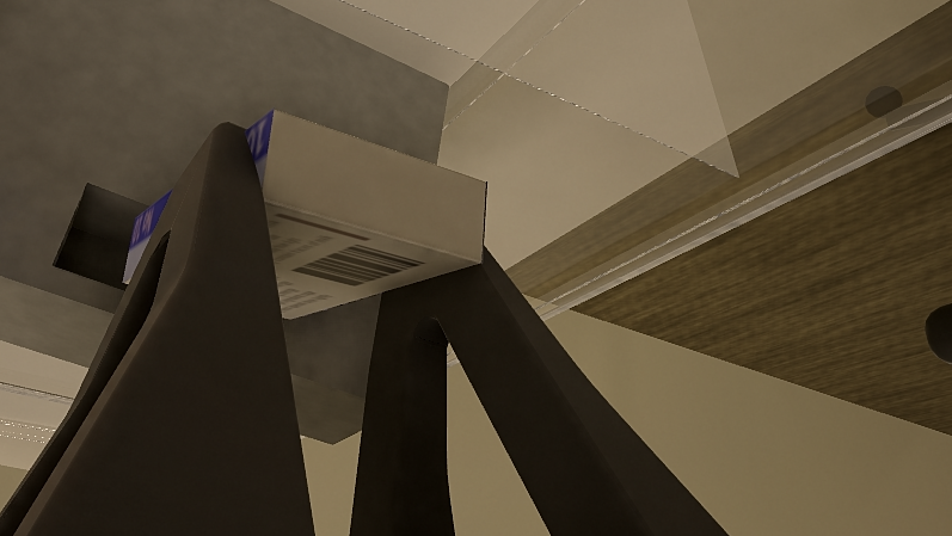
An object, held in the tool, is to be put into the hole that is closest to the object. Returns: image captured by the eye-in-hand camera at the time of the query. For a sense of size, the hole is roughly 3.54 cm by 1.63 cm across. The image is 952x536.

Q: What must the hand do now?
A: Swing the object's back end 6 deg left and 10 deg up in the image, pivoting on its leading end. Roll it 10 deg clockwise, as seen from its back end. Shift the object 0.0068 m left and 0.0022 m up in the image. Then slide it straight in.

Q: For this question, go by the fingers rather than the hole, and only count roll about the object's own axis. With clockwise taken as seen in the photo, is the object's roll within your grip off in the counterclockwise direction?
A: Yes

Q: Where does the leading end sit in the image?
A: (216, 271)

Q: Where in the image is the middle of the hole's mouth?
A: (172, 259)

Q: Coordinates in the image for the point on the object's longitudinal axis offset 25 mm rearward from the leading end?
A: (280, 240)

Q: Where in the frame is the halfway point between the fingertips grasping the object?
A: (323, 197)

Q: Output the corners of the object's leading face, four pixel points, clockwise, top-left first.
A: (135, 218), (299, 259), (291, 320), (122, 283)

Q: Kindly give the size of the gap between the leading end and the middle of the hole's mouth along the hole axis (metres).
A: 0.0035

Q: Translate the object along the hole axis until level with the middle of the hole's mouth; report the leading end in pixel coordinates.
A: (210, 278)
